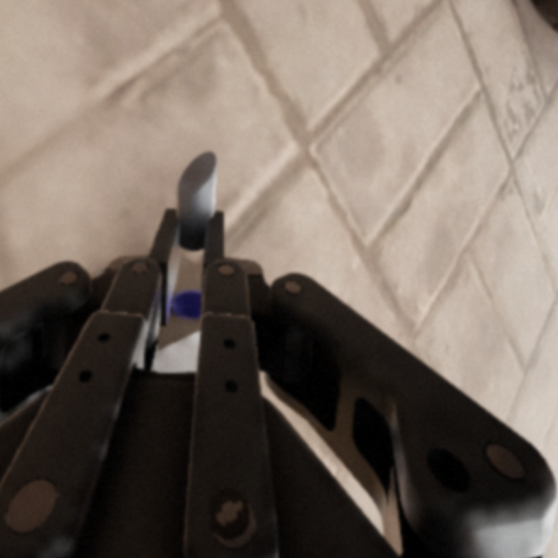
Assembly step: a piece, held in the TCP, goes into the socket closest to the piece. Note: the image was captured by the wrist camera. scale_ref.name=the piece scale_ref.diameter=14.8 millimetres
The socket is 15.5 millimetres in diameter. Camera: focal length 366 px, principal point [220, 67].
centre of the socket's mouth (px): [191, 303]
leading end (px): [193, 242]
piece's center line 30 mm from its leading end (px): [196, 171]
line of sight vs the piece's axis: 55 degrees
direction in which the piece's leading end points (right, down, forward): [-0.05, 0.99, 0.16]
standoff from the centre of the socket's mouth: 23 mm
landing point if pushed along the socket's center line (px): [190, 301]

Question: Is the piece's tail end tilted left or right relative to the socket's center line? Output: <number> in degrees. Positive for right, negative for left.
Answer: 0

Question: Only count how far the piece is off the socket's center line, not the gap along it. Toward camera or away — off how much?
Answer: 2 mm away from the camera.

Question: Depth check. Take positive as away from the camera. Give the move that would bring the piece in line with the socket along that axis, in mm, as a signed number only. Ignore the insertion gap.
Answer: -2

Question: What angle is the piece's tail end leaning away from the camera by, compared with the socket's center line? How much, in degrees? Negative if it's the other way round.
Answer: -10

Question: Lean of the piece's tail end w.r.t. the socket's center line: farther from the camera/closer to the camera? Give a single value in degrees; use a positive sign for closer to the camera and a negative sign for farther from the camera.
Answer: 10
